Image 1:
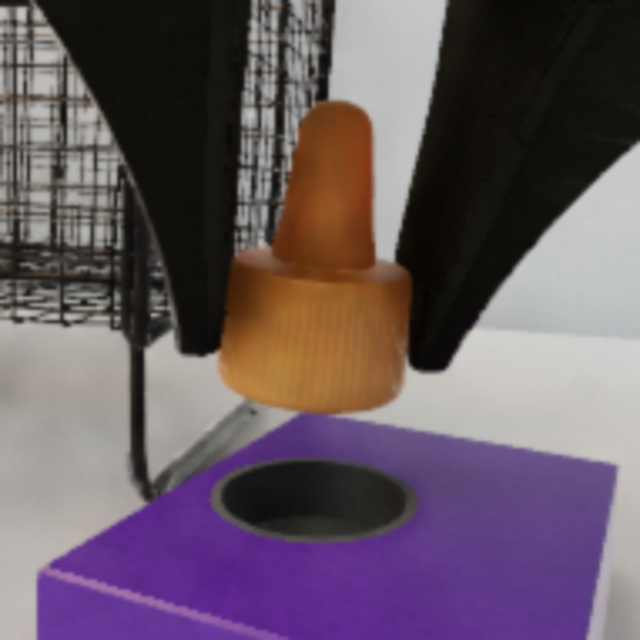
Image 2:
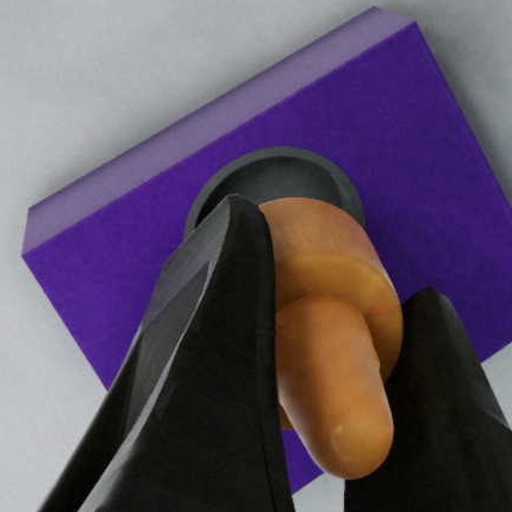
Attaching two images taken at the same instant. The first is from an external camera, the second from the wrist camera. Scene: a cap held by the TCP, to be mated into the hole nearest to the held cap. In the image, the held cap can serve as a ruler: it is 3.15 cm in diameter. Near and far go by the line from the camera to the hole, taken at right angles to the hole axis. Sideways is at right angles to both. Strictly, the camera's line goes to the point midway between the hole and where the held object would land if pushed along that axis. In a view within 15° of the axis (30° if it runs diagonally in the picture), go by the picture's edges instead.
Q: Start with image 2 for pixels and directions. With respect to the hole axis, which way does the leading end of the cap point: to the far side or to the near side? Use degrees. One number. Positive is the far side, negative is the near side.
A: -5
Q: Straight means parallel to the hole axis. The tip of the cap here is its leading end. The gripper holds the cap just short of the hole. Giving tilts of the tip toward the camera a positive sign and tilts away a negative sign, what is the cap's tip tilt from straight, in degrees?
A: +5°
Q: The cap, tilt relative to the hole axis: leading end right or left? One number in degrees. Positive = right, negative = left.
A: 3
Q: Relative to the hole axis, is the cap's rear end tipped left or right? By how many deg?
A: 3° left
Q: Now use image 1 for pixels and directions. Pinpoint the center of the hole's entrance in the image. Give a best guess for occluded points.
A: [314, 494]
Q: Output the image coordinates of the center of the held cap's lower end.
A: [310, 378]
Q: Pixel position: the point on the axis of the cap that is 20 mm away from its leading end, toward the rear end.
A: [322, 261]
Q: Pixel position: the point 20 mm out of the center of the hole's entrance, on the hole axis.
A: [319, 381]
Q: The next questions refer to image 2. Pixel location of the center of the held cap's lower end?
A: [287, 282]
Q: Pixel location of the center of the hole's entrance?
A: [276, 238]
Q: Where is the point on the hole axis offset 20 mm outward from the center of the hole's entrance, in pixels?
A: [299, 276]
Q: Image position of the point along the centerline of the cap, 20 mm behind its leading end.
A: [313, 345]
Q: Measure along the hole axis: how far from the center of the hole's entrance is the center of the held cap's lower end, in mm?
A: 21 mm
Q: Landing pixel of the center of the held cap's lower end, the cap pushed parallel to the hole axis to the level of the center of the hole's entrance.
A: [264, 241]
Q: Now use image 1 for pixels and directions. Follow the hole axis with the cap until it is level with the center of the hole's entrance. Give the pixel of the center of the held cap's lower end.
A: [305, 498]
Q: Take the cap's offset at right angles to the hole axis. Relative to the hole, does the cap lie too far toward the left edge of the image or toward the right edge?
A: It lies too far toward the left edge.
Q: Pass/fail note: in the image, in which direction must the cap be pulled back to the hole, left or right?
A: Right
